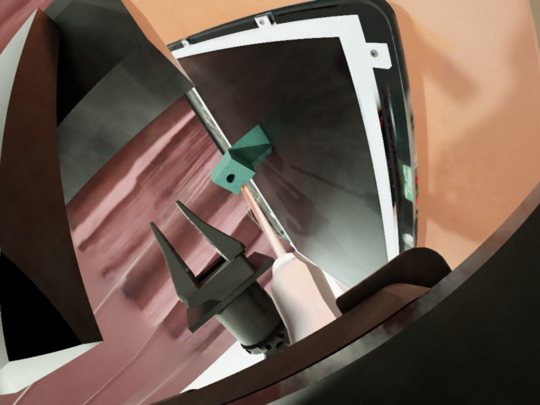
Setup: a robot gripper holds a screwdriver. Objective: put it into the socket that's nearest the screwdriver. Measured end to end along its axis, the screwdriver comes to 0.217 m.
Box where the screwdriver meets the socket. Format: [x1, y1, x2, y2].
[190, 130, 290, 230]
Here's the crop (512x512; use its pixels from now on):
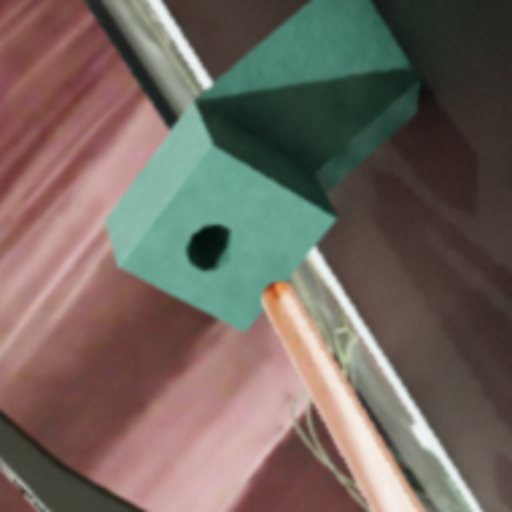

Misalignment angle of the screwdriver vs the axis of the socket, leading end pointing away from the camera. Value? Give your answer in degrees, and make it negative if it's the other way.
+7

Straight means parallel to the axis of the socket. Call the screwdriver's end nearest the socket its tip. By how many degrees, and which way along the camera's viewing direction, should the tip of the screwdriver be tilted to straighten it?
7° toward the camera
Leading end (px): [278, 296]
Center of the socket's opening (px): [211, 247]
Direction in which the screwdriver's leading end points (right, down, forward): [-0.29, -0.47, 0.83]
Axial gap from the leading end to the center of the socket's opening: 21.7 mm
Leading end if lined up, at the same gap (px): [236, 311]
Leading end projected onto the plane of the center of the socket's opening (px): [250, 234]
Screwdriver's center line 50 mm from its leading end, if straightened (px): [360, 480]
